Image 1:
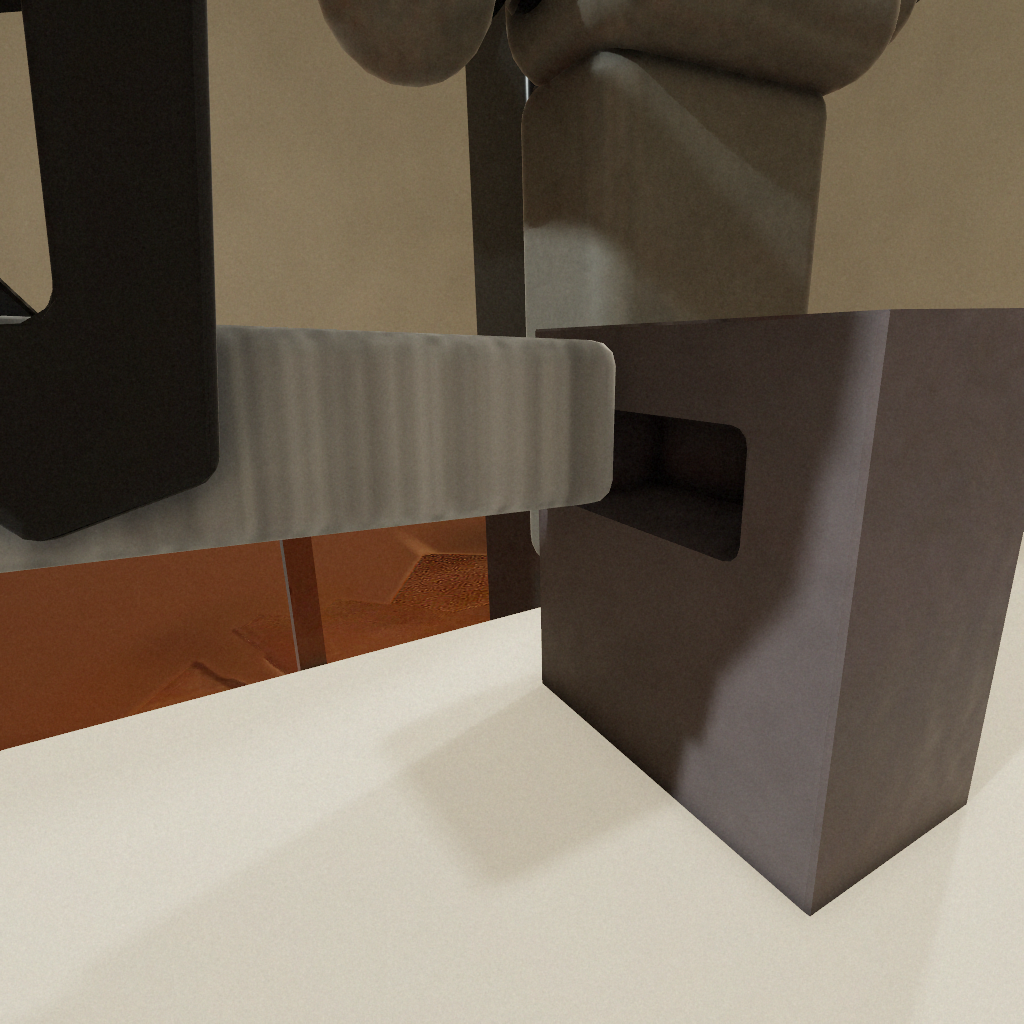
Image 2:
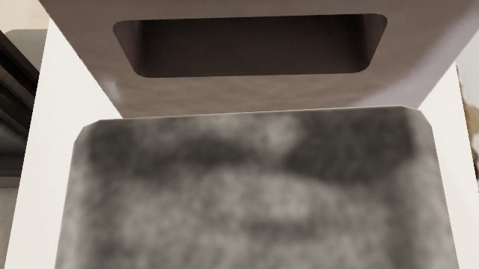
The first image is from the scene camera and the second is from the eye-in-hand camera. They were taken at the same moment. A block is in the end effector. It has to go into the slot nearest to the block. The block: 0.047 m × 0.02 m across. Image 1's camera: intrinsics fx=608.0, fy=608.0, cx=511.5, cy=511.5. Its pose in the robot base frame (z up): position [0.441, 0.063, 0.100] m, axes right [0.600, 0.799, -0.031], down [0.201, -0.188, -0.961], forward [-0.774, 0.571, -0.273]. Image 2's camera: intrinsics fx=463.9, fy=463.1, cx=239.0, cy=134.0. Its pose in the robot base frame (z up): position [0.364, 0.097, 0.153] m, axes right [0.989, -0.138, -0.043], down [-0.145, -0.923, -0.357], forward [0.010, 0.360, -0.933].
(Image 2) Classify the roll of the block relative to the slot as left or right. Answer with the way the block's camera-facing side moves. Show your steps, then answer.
Across its leading end, its midline runs from x=103, y=142 to x=407, y=128
Matched to the slot, that would run from x=100, y=139 to x=405, y=132
So it's rolled about 3° left
Answer: Left

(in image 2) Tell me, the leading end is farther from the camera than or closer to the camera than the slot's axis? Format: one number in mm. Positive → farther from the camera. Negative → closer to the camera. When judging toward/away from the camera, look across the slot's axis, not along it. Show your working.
Image 2: leading end at x=251, y=135, slot at x=249, y=49
Image 1: leading end at x=527, y=417, slot at x=634, y=471
Let g be the gap along the axis, d the offset away from image 2's camera, and s the offset to the right in image 2
s ≈ 0.1 mm
In image 2 it looks 12.6 mm out along the axis: 0.85 g + 0.52 d = 12.6
In image 1 it looks -11.0 mm across the axis (down is positive): 0.96 d + 0.29 s = -11.0
Solving: g = 21.9 mm, d = -11.5 mm
Answer: -11.5

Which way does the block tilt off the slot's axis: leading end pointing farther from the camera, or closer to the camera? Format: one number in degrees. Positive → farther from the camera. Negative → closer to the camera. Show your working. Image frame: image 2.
If it were straight, the block would be seen about 69° from end-on
It's seen about 66° from end-on
Its tail end leans 69 - 66 = 3° closer to the camera, so its leading end points farther from the camera
Answer: 3

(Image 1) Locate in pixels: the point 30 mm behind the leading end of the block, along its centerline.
x=331, y=423

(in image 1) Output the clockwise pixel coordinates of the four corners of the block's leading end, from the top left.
x=464, y=360, x=624, y=343, x=619, y=500, x=466, y=464

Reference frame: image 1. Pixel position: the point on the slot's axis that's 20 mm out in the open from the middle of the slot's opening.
x=537, y=487

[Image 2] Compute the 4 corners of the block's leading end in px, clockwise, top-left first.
x=77, y=114, x=425, y=96, x=394, y=153, x=124, y=164

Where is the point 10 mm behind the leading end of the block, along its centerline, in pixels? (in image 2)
x=252, y=201

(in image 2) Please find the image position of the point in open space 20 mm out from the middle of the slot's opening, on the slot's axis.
x=250, y=149

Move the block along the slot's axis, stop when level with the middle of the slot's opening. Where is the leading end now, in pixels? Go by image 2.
x=249, y=12

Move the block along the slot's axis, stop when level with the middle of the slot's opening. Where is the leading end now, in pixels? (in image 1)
x=637, y=406

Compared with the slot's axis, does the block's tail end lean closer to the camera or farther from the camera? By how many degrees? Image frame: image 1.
Closer, 1°
